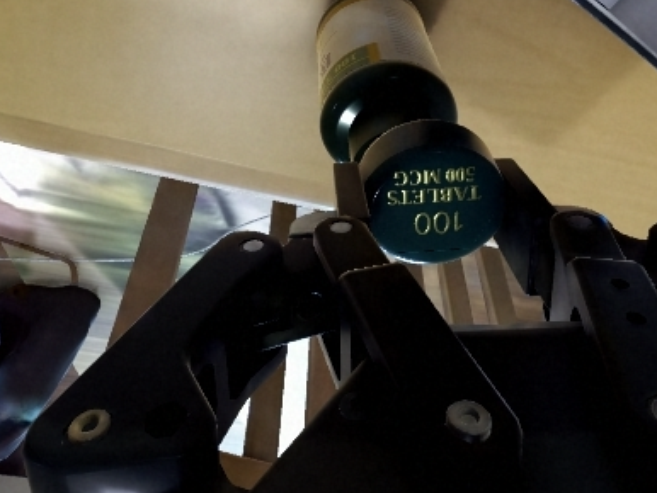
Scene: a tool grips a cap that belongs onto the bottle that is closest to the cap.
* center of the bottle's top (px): (398, 167)
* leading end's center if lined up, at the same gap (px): (407, 210)
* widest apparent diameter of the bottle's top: 94 px
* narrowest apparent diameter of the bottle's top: 73 px
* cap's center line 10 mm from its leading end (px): (430, 198)
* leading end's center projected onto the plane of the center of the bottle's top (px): (413, 136)

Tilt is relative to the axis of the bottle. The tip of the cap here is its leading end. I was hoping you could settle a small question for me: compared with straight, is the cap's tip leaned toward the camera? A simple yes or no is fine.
No

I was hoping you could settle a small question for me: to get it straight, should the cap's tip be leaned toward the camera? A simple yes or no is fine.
Yes

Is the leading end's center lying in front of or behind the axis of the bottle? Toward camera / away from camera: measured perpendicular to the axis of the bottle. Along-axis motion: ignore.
in front
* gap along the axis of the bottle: 20.4 mm
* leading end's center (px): (425, 177)
